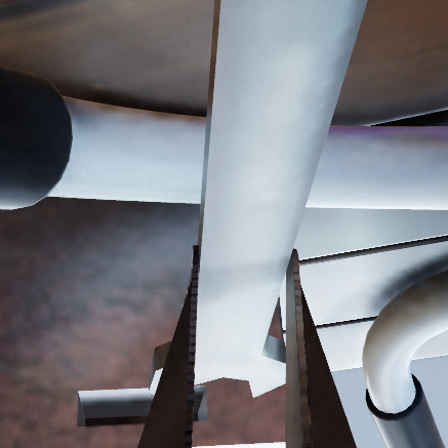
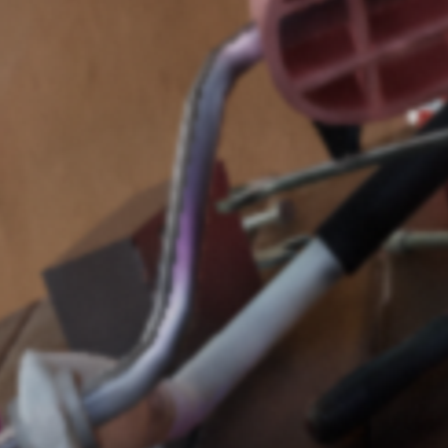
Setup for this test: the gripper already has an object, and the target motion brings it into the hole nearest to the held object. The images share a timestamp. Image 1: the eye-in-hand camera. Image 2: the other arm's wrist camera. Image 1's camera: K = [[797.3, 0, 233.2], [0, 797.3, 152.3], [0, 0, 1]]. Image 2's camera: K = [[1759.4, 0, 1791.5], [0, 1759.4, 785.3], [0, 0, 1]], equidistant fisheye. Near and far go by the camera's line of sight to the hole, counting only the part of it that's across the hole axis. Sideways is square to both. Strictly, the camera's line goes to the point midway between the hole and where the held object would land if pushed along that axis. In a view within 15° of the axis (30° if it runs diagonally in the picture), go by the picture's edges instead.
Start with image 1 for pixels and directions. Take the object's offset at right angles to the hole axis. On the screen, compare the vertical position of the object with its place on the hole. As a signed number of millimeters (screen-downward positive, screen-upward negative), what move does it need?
-4 mm
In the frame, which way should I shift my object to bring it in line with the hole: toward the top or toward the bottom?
top
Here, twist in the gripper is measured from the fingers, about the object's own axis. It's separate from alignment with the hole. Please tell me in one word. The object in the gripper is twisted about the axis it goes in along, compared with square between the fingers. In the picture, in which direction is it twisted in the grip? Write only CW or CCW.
CCW
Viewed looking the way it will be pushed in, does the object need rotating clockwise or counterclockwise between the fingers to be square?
clockwise
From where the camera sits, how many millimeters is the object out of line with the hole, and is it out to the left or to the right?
14 mm, to the right
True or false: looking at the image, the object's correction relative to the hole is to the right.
False
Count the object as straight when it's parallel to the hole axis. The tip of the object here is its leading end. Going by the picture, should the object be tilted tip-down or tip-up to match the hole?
tip-up
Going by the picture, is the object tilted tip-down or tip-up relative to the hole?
tip-down
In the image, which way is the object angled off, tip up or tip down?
Tip down
